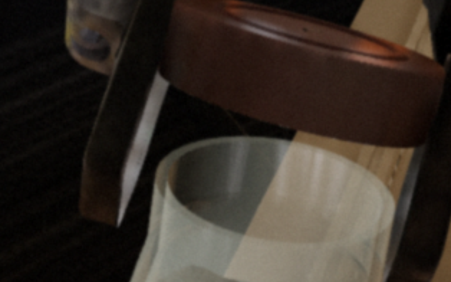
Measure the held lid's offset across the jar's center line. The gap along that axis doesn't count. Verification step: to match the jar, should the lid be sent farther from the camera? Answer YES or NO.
NO
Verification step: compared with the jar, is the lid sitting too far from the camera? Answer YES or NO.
YES
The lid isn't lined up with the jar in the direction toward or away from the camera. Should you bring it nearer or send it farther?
Nearer
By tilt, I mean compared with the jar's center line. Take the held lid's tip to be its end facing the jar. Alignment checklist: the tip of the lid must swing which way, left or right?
right
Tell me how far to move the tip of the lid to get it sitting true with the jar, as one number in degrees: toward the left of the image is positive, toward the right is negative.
-6.1°
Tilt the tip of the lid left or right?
Right
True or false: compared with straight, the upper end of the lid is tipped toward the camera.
False
